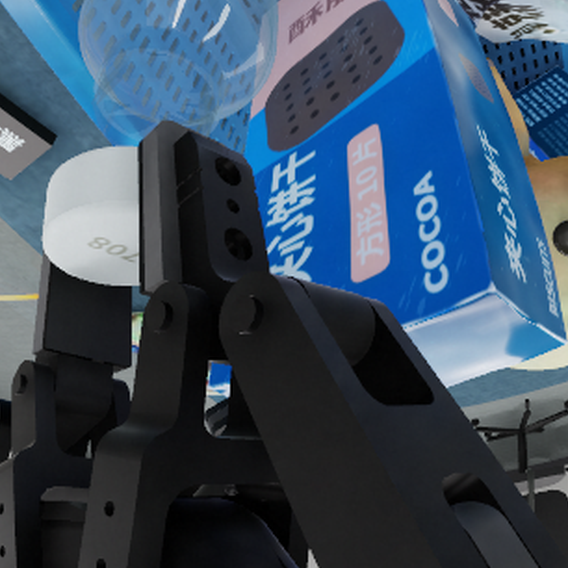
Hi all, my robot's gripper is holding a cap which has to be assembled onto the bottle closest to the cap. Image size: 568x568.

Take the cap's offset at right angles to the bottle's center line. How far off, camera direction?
5.7 mm too far from the camera.
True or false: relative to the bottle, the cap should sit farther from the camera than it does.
False
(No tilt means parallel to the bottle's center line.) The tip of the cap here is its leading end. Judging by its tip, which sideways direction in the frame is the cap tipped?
Left
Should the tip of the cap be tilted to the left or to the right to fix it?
The tip should be tilted to the right.
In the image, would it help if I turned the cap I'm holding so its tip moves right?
Yes
